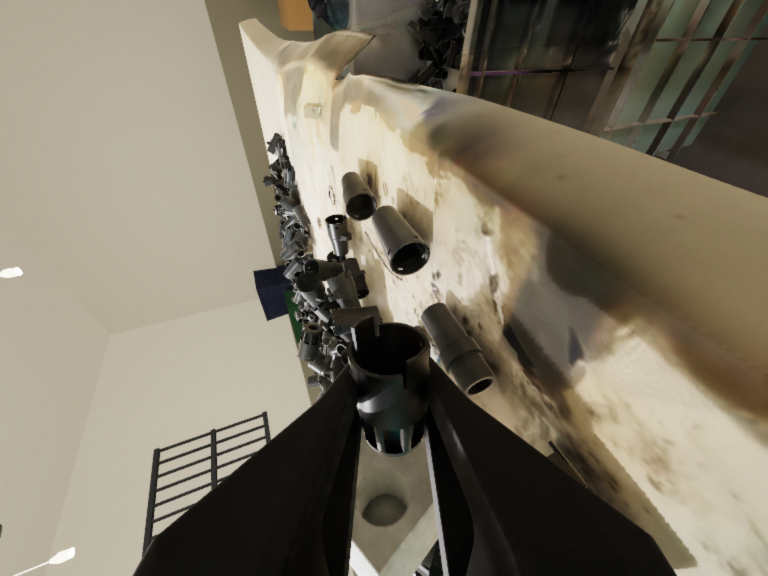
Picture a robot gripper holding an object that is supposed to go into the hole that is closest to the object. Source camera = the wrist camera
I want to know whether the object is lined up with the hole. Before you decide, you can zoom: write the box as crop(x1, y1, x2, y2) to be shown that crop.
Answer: crop(200, 186, 590, 576)
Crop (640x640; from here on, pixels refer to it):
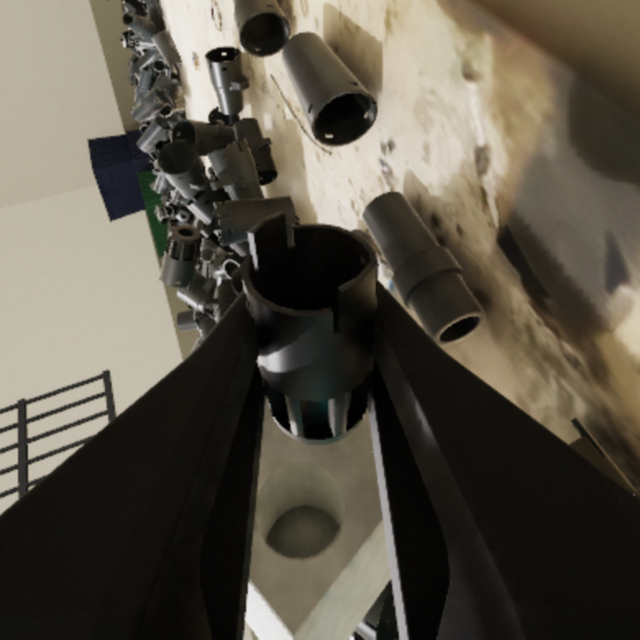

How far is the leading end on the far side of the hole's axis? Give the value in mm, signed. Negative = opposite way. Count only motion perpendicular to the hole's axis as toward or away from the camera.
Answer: -6.1

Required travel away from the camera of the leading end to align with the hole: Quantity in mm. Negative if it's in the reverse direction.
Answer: 6.1

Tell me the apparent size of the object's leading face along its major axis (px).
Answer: 99

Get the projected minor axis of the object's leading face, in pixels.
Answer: 88

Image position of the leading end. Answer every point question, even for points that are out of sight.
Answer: [318, 398]

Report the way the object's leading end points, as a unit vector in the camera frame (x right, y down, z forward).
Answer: [0.06, 0.86, 0.51]

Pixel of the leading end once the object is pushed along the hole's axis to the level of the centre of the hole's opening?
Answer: [327, 527]

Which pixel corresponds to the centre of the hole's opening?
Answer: [299, 506]
